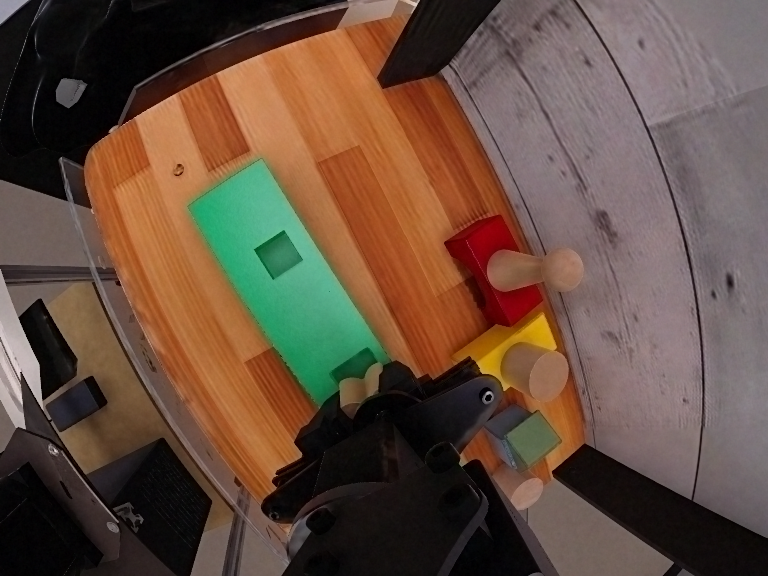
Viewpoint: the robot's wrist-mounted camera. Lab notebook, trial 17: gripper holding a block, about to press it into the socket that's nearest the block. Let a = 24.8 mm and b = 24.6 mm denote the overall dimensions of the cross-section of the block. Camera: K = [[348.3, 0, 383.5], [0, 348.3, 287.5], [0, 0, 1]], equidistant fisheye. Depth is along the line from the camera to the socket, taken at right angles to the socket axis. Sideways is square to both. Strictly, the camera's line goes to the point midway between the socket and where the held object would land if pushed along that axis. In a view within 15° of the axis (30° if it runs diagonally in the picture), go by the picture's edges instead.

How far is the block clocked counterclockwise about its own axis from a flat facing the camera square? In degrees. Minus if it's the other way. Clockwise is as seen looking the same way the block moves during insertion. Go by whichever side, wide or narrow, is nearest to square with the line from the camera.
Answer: 18
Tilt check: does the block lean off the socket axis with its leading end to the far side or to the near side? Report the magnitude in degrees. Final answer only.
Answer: 7° to the near side
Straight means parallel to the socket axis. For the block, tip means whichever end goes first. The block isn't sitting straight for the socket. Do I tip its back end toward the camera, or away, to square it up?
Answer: Toward
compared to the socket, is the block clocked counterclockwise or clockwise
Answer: clockwise
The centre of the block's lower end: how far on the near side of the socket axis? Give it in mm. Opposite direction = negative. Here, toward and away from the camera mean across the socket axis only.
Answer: -5.8
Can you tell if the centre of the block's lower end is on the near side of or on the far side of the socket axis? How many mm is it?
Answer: 5.8 mm to the far side
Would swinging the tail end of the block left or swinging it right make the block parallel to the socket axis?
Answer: right
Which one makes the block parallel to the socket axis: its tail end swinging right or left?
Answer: right
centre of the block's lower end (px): (369, 389)
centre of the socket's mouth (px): (361, 378)
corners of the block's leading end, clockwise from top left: (337, 381), (379, 360), (400, 395), (360, 415)
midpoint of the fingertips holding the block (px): (373, 396)
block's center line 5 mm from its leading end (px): (370, 394)
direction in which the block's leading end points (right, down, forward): [-0.14, -0.22, 0.97]
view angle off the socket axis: 20°
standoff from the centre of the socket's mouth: 4.9 mm
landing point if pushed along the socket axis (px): (368, 386)
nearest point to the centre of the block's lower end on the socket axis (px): (363, 381)
